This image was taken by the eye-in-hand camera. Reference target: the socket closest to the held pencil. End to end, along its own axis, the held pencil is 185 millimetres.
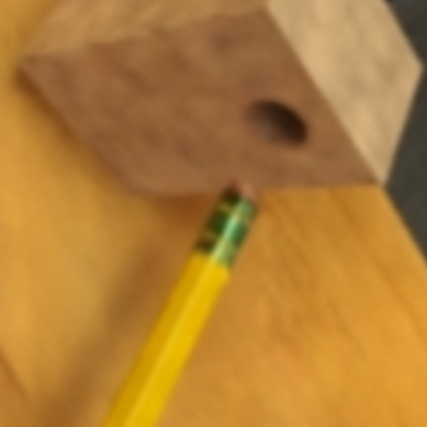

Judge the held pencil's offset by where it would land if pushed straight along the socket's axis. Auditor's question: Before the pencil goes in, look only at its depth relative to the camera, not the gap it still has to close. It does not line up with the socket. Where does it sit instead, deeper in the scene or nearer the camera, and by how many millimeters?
Deeper in the scene, 9.2 mm
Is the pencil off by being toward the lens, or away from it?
Away from the lens, 9.2 mm.
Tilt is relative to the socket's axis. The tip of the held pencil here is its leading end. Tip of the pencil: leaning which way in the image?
Right
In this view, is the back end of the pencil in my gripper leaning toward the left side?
Yes
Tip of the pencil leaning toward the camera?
Yes
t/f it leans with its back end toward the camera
false
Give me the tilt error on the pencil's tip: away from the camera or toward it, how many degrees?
Toward the camera, 4.2°
